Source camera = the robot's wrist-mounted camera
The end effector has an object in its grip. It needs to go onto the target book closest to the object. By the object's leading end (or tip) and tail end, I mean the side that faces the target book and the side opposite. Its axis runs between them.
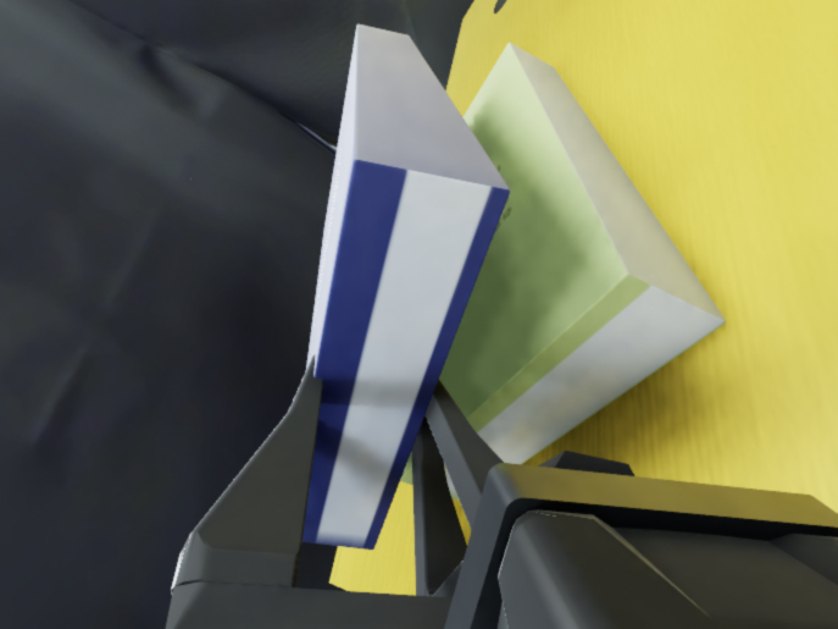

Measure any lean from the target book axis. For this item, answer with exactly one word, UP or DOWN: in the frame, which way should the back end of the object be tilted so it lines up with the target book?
UP
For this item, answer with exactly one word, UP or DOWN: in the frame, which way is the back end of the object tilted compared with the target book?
DOWN
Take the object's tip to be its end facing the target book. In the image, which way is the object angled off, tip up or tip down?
Tip up
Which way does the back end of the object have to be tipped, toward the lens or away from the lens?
Toward the lens
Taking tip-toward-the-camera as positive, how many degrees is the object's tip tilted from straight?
3 degrees
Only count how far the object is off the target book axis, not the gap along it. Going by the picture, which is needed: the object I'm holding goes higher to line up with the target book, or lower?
higher
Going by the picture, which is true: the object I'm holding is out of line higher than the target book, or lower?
lower
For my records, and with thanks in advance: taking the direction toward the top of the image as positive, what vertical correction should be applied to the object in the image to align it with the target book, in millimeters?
+18.8 mm
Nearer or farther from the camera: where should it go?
farther
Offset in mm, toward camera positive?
31.6 mm
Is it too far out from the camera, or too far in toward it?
Too far in toward the camera, 31.6 mm.
